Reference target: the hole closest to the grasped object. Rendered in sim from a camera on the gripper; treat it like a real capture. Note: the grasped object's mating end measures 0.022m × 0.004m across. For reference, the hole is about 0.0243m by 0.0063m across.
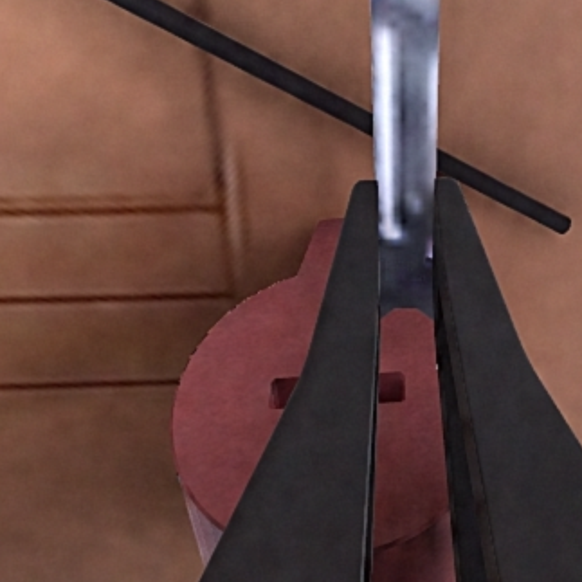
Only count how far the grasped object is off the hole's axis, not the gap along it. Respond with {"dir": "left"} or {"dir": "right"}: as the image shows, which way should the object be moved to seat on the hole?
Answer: {"dir": "left"}
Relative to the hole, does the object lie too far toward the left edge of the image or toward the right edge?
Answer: It lies too far toward the right edge.
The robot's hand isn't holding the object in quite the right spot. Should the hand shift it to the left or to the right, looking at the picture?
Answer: It should shift it to the left.
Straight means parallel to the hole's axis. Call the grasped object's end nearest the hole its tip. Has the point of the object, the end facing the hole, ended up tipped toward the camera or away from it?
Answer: Toward the camera
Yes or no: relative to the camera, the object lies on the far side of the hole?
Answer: No
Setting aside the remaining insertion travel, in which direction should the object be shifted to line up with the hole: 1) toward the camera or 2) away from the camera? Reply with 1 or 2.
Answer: 2
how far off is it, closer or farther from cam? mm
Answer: closer, 4 mm
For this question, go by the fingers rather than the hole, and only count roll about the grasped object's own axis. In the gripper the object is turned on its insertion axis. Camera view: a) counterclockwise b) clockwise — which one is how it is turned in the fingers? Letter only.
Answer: b
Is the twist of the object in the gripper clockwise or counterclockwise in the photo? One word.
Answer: clockwise
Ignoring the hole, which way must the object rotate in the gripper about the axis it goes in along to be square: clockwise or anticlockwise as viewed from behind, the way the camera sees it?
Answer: anticlockwise
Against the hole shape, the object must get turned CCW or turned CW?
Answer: CCW
